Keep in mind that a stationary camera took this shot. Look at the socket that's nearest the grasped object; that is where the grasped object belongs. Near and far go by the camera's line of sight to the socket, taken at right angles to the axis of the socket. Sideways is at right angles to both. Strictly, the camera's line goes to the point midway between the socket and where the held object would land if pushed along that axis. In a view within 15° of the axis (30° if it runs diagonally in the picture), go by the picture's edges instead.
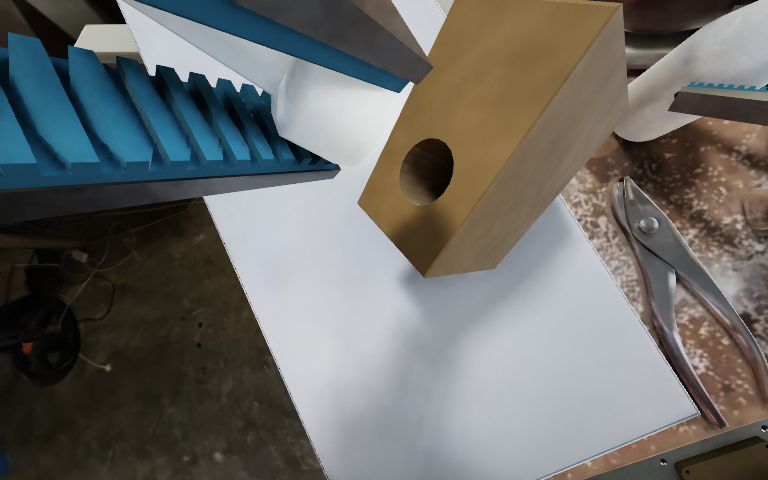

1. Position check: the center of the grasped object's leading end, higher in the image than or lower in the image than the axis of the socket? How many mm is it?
5.4 mm higher
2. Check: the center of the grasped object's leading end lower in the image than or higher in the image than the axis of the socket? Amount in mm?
5.4 mm higher
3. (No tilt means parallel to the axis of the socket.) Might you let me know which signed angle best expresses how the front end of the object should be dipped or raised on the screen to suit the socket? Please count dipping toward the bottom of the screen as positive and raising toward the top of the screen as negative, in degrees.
-7°
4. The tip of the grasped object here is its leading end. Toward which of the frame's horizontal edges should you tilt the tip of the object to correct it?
Toward the top edge
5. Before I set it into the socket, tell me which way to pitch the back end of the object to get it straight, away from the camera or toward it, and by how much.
Toward the camera by 9°
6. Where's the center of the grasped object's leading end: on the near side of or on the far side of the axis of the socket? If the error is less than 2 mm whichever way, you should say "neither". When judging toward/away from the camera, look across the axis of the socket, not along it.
near side
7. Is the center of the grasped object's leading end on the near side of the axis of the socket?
yes
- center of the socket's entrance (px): (424, 172)
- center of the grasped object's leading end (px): (362, 121)
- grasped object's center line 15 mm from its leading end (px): (288, 73)
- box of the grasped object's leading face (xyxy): [336, 72, 396, 167]
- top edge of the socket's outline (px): (438, 138)
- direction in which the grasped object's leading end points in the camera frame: [0.74, 0.22, 0.63]
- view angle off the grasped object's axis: 65°
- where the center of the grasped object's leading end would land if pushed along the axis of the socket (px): (449, 162)
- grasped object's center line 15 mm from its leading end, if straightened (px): (288, 87)
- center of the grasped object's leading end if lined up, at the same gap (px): (335, 140)
